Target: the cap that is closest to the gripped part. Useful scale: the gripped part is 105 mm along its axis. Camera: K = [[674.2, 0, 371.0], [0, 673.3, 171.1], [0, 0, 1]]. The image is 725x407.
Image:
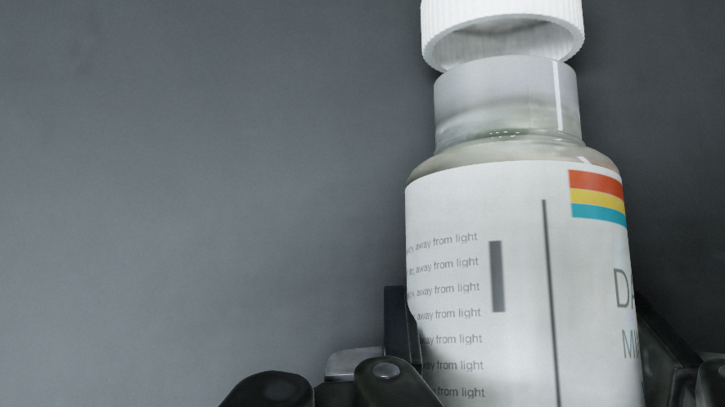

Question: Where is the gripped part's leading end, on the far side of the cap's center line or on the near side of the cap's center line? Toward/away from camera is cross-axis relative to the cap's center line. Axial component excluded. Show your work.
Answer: Leading end at (503, 84), cap at (501, 50)
Gap along the axis ≈ 8.6 mm
Pushed straight in, it lands at (501, 53)
Its miss has a component of 2.8 px to the far side
Scale that way ≈ 1.61 px/mm
Offset = 2.8 / 1.61 = 1.7 mm
Answer: Far side

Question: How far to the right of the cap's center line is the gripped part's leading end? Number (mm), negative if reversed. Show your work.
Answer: Leading end at (503, 84), cap at (501, 50)
Gap along the axis ≈ 8.6 mm
Pushed straight in, it lands at (501, 53)
Its miss has a component of 0.5 px left
Scale that way ≈ 4.06 px/mm
Offset = 0.5 / 4.06 = 0.1 mm
Answer: -0.1

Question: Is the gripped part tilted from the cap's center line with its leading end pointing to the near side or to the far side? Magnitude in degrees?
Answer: Far side, 1°
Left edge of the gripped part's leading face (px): (434, 90)
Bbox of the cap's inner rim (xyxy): [431, 17, 574, 76]
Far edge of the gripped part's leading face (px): (505, 108)
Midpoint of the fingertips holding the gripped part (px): (505, 318)
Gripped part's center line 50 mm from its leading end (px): (516, 286)
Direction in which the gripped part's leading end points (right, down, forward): [-0.01, -0.96, 0.26]
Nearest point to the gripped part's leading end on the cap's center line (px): (503, 82)
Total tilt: 1°
